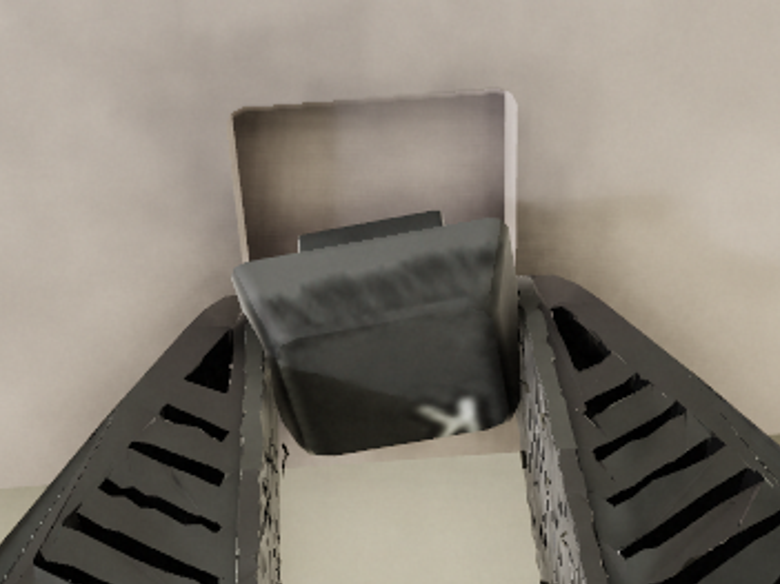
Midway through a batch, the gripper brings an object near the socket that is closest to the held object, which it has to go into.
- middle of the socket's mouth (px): (376, 215)
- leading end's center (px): (380, 270)
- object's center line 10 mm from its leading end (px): (395, 383)
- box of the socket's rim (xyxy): [223, 87, 517, 331]
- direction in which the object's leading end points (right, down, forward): [-0.07, -0.70, 0.71]
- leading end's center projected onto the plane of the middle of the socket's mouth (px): (377, 238)
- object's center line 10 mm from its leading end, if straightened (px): (390, 367)
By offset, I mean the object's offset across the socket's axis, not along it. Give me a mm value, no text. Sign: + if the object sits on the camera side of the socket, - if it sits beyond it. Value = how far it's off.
-2
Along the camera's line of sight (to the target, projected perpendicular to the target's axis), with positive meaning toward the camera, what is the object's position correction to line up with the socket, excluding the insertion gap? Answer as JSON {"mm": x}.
{"mm": 2}
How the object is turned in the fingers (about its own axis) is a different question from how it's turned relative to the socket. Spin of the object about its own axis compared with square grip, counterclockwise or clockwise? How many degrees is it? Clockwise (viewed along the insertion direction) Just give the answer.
8 degrees counterclockwise
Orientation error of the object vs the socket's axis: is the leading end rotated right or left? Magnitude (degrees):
1 degree left
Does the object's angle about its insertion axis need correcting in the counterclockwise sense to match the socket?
No.
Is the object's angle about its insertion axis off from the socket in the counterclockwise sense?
Yes.
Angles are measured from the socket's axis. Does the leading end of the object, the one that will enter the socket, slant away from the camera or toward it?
toward
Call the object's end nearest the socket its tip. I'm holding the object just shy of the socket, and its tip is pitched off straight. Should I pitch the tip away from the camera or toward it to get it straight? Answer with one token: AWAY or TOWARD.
AWAY
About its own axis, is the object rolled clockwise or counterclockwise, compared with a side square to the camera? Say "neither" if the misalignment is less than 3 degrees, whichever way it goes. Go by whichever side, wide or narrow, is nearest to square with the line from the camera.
counterclockwise
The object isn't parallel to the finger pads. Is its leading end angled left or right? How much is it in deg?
1 degree left
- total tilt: 9 degrees
